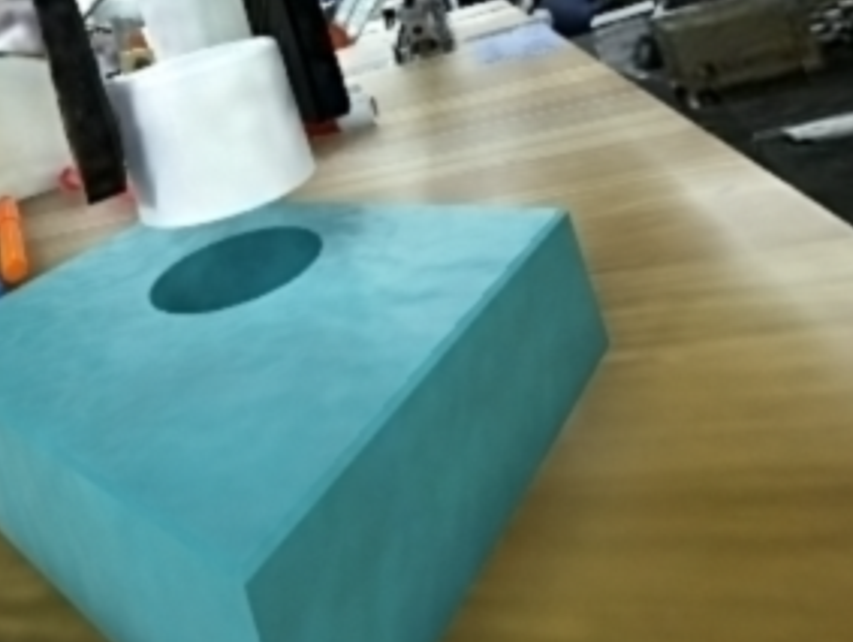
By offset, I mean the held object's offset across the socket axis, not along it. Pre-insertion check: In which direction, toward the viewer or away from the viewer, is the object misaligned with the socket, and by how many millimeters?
Toward the viewer, 9.7 mm
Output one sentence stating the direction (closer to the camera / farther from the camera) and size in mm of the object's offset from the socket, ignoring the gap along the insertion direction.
The object is 9.7 mm closer to the camera.
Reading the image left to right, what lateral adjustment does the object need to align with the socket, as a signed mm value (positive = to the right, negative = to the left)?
-2.8 mm
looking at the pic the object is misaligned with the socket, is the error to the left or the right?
to the right
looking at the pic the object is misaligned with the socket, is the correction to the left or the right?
to the left
